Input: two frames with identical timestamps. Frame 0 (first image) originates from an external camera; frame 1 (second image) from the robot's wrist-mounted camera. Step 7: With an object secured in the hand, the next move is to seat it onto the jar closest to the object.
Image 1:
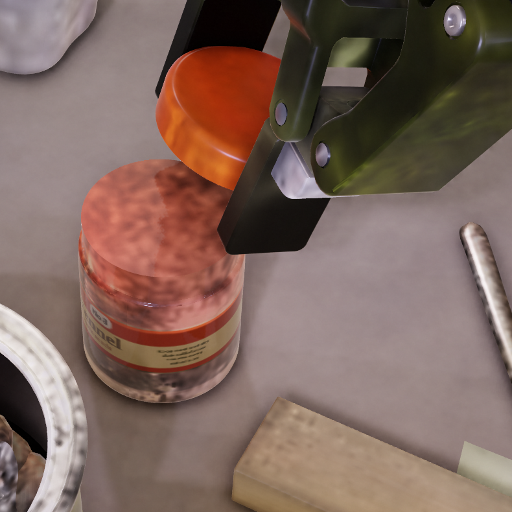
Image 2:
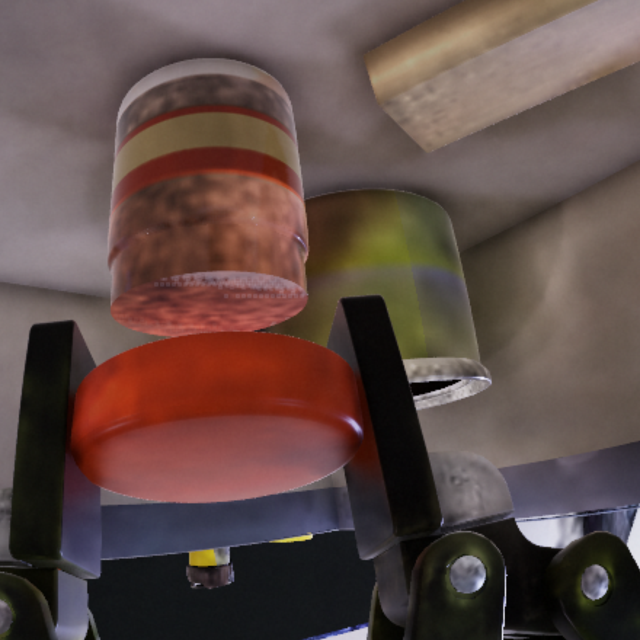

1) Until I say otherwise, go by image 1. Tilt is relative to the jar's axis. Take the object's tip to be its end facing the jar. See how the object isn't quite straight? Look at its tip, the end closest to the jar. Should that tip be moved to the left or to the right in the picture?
Right
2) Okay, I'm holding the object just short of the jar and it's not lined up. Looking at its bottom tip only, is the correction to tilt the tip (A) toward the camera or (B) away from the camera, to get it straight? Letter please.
B
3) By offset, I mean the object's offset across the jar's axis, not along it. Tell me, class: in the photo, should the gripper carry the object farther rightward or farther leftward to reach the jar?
It should carry it farther leftward.
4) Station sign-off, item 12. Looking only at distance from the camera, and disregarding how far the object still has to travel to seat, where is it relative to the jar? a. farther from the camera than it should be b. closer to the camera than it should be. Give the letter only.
a
